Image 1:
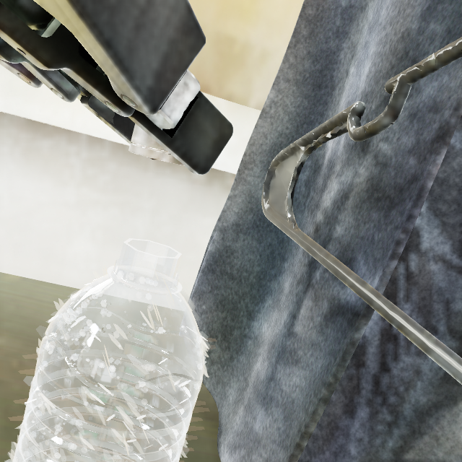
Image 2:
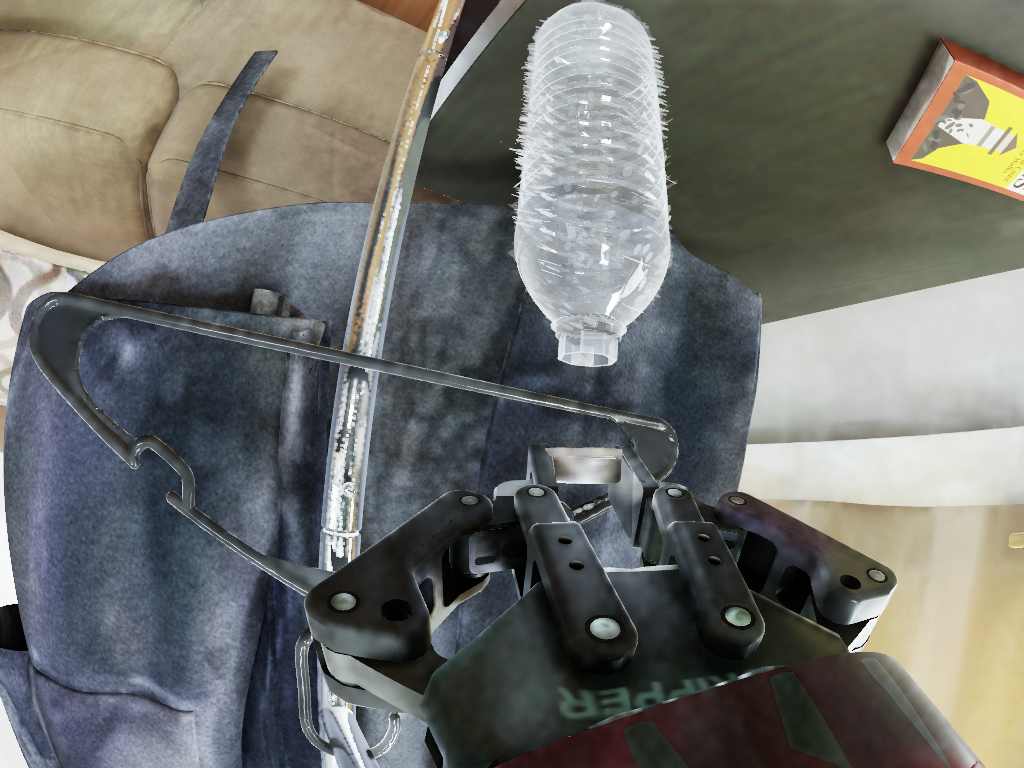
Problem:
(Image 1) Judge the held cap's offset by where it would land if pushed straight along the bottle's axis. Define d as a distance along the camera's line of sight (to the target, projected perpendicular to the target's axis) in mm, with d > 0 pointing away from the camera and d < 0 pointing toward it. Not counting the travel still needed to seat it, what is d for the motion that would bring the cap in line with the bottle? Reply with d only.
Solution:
2.7

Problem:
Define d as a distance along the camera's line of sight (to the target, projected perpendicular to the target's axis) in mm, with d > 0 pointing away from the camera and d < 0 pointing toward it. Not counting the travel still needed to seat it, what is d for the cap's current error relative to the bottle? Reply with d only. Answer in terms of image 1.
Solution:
-2.7

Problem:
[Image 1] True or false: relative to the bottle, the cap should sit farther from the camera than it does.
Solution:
True

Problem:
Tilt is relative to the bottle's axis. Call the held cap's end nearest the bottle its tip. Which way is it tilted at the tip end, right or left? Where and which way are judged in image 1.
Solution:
right

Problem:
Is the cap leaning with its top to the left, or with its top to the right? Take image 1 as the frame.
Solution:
Top to the left

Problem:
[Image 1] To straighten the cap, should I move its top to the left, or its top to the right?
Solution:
Top to the right

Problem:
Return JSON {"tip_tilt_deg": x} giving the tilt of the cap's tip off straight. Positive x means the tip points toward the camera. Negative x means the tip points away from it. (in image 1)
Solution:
{"tip_tilt_deg": 3}

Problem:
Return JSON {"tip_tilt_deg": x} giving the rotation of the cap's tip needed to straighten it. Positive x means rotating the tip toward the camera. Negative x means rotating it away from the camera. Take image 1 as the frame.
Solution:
{"tip_tilt_deg": -3}

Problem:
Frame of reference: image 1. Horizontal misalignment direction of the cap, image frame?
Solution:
left

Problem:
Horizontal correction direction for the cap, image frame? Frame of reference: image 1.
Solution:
right

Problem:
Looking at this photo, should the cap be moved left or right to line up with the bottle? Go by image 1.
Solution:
It should be moved right.
